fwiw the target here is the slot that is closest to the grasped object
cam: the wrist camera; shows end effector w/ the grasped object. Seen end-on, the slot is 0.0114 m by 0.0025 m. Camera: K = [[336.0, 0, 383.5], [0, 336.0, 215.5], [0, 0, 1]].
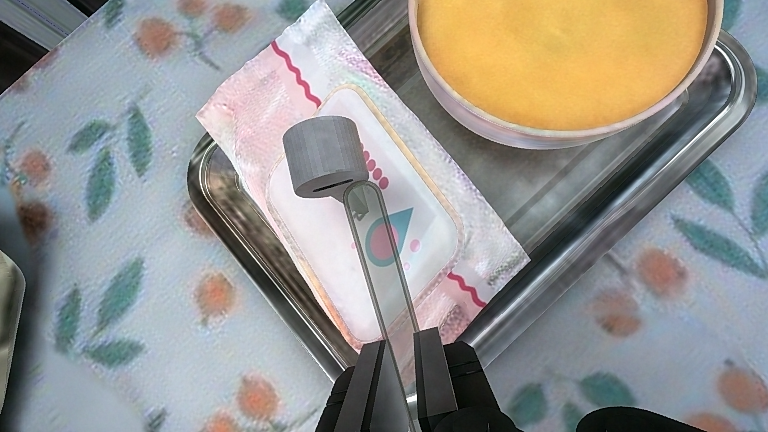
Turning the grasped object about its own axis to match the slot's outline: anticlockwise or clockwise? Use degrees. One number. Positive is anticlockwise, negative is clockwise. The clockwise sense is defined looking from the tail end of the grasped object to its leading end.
15
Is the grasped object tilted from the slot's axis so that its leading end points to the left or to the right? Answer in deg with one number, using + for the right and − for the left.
-1
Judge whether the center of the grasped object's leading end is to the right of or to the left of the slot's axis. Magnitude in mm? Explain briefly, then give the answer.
Leading end at [357, 180], slot at [332, 185]
Gap along the axis ≈ 0.5 mm
Pushed straight in, it lands at [357, 179]
Its miss has a component of 25.2 px to the right
Scale that way ≈ 3.73 px/mm
Offset = 25.2 / 3.73 = 6.8 mm
Answer: 6.8 mm right
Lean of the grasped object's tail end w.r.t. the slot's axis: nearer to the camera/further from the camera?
Further
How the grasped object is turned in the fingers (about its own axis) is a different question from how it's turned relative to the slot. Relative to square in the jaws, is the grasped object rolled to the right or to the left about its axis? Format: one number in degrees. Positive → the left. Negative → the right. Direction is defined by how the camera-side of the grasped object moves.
-17
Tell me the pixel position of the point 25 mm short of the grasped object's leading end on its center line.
[382, 270]
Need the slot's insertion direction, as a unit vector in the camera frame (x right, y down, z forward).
[-0.26, -0.95, 0.17]
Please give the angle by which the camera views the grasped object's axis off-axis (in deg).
84
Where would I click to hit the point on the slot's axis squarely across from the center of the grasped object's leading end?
[333, 187]
